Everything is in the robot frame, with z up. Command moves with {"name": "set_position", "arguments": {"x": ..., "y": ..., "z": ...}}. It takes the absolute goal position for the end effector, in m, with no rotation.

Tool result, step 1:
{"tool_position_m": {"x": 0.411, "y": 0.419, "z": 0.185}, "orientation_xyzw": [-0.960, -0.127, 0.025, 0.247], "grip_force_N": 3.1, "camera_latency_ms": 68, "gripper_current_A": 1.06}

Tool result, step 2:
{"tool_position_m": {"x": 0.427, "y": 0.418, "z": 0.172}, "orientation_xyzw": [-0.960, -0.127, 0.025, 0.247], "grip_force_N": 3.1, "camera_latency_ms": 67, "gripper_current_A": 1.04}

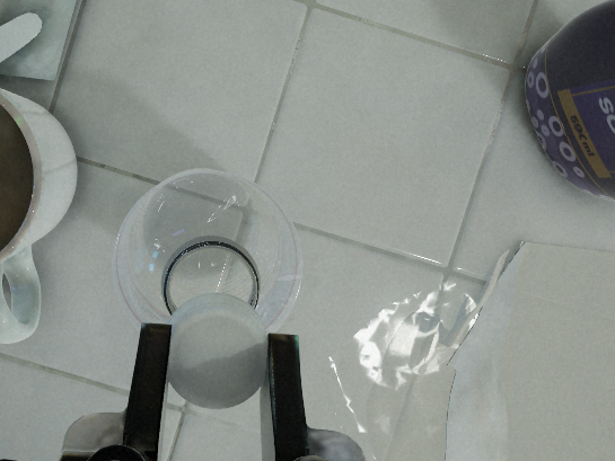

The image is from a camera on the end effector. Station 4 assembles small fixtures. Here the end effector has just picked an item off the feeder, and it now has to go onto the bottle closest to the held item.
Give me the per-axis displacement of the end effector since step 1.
{"x": 0.016, "y": -0.001, "z": -0.013}

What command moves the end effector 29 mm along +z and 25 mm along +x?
{"name": "set_position", "arguments": {"x": 0.452, "y": 0.418, "z": 0.201}}
